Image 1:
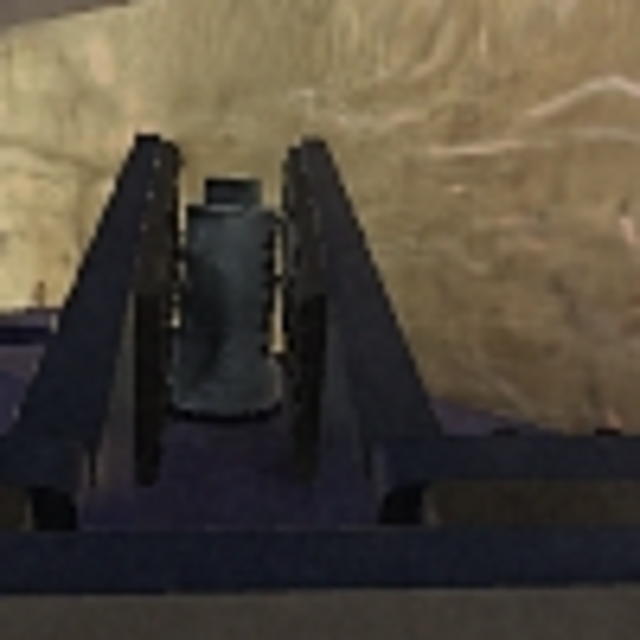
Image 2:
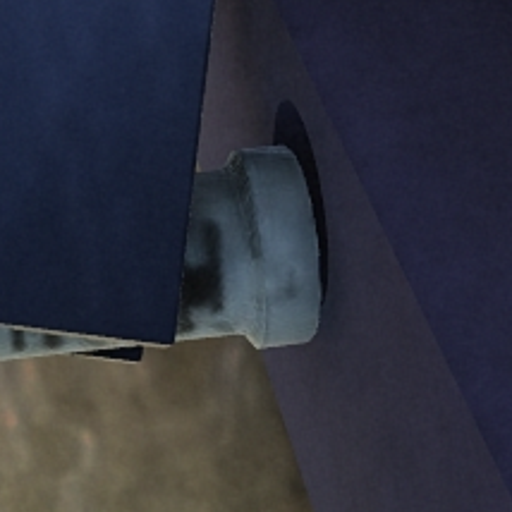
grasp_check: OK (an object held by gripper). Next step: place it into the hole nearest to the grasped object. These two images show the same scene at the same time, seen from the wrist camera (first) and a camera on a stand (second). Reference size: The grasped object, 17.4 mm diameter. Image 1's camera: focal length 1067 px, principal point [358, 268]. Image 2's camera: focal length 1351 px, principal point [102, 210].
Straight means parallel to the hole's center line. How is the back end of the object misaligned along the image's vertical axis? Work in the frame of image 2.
Tilted up
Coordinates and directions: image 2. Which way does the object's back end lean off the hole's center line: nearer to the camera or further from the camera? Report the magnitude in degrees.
0°
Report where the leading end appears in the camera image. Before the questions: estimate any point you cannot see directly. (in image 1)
[221, 396]
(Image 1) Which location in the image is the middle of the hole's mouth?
[220, 407]
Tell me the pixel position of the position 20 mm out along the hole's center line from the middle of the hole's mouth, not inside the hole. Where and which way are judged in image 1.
[227, 275]
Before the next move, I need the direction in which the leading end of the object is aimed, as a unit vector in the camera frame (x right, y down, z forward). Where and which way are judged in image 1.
[-0.08, 0.98, 0.18]
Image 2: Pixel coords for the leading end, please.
[297, 243]
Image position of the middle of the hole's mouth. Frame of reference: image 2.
[299, 204]
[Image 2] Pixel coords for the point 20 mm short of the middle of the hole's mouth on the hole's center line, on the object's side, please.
[76, 238]
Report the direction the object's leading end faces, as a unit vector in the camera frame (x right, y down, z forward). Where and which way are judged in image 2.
[0.99, -0.12, 0.06]
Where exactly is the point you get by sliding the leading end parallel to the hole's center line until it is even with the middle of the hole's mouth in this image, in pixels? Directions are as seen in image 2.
[305, 241]
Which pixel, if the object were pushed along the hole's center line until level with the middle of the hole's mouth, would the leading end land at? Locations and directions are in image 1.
[221, 401]
